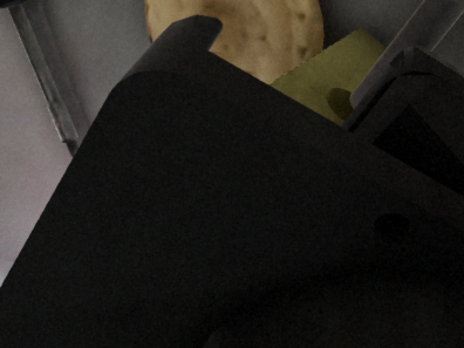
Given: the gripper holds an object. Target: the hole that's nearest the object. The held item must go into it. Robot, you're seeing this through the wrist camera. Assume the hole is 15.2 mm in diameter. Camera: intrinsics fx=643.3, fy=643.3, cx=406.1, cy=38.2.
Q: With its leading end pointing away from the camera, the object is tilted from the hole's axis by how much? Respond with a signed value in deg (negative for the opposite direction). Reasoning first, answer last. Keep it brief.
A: If it were straight, the object would be seen about 58° from end-on
It's seen about 59° from end-on
Its tail end leans 59 - 58 = 1° farther from the camera, so its leading end points closer to the camera
Final answer: -1

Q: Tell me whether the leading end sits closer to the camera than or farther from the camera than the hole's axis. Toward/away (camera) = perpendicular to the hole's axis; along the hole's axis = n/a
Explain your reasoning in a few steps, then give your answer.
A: Leading end at [361, 109], hole at [347, 106]
Gap along the axis ≈ 7.3 mm
Pushed straight in, it lands at [348, 126]
Its miss has a component of 15.0 px closer to the camera
Scale that way ≈ 1.84 px/mm
Offset = 15.0 / 1.84 = 8.2 mm
Final answer: Closer

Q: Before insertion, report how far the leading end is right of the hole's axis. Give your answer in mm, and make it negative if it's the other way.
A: 3.9

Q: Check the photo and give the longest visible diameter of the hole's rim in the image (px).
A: 50 px

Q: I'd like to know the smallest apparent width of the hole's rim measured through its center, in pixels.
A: 27 px

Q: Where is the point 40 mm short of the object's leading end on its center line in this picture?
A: [442, 7]

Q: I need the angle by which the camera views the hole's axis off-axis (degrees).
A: 57 deg

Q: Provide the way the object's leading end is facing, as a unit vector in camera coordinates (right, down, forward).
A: [-0.57, 0.72, 0.40]

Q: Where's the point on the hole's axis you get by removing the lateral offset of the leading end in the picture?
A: [360, 90]

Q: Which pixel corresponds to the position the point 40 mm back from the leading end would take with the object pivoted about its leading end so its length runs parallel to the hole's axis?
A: [443, 9]

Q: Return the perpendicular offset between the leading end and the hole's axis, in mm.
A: 9.0 mm
